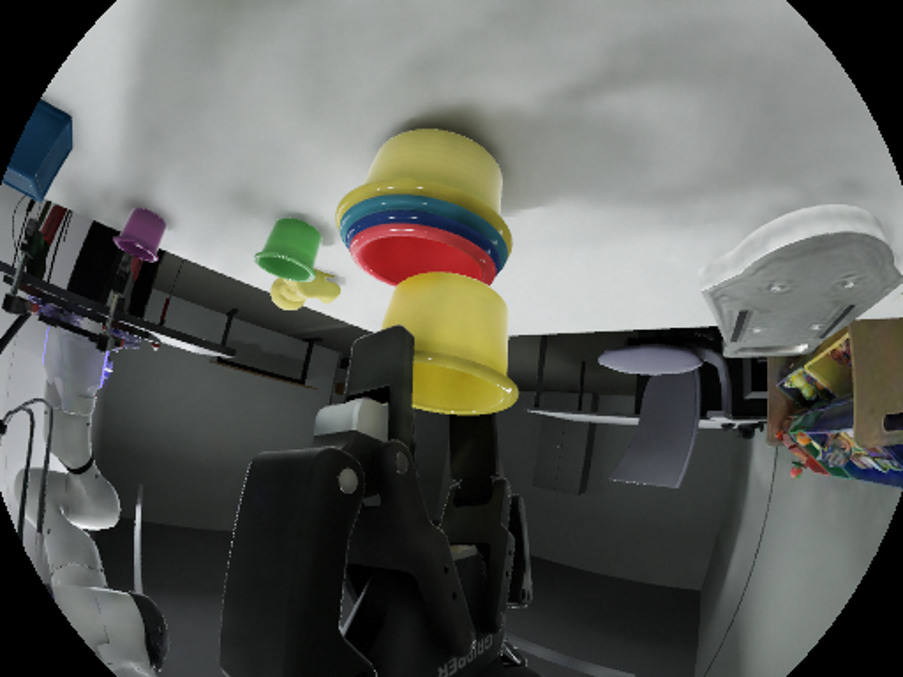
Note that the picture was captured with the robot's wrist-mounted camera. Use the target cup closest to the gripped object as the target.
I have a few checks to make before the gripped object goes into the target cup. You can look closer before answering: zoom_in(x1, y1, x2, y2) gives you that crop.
zoom_in(300, 150, 590, 440)
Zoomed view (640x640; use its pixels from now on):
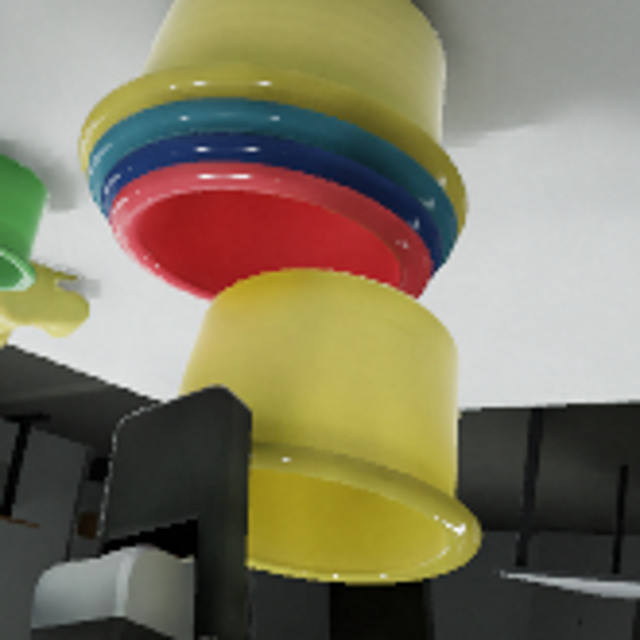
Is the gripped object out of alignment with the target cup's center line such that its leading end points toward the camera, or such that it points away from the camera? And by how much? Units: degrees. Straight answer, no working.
Away, 14 deg
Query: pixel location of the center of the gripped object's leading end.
(330, 344)
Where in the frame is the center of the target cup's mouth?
(266, 264)
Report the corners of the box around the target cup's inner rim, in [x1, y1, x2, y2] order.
[134, 192, 401, 317]
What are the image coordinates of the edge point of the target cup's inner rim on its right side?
(400, 290)
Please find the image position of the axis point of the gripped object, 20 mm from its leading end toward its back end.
(315, 430)
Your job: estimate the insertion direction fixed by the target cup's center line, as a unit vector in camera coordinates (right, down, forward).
[0.16, -0.96, 0.23]
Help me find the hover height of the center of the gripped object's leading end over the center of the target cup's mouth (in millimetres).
15.2 mm
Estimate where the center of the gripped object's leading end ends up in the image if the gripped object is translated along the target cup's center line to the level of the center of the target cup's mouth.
(342, 277)
